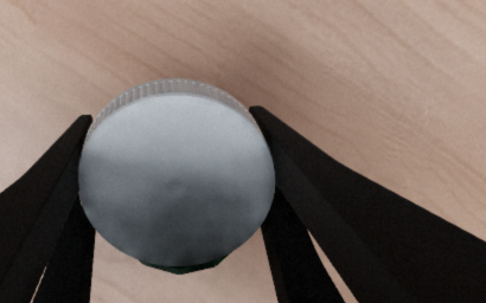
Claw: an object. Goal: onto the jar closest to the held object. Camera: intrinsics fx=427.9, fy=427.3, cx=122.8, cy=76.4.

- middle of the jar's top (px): (179, 206)
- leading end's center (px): (172, 164)
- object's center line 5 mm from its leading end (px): (174, 176)
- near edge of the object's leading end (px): (153, 80)
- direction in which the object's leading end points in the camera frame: [0.06, -0.31, 0.95]
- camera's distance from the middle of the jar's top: 11.0 cm
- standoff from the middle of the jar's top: 7.4 mm
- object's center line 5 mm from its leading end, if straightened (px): (174, 171)
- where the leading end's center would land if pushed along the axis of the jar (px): (170, 155)
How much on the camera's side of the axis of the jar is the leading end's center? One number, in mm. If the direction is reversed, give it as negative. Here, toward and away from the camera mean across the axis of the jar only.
+12.8
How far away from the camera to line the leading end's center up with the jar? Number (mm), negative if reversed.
+12.8
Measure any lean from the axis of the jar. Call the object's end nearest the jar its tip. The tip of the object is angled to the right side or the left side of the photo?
It is angled to the right side.
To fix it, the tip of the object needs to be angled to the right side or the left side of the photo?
It needs to be angled to the left side.
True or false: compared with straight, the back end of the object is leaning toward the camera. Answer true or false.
false
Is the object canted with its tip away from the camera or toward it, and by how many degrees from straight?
Tip toward the camera, 12.6°
